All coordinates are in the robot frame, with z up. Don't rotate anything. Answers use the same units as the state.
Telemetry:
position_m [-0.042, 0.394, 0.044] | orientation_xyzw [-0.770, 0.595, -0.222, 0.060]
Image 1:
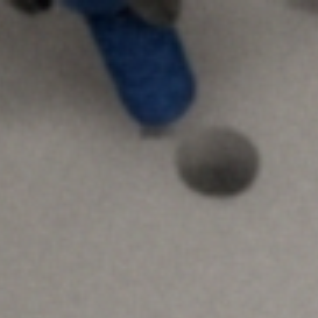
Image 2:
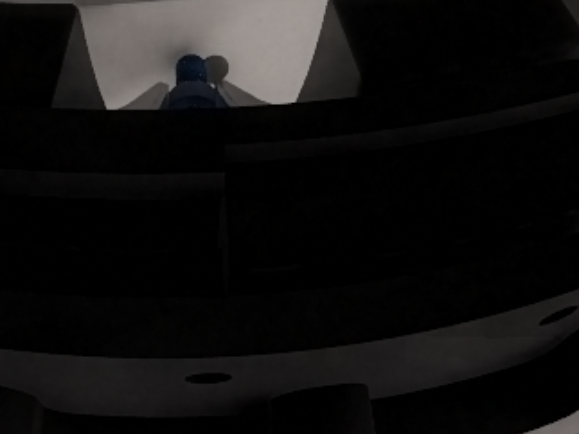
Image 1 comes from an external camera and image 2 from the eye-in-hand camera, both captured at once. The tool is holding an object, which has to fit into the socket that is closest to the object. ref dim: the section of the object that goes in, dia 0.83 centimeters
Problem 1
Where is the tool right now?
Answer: [-0.042, 0.394, 0.044]
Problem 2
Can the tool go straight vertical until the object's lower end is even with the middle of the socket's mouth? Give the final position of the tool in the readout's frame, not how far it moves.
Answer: [-0.042, 0.394, 0.041]
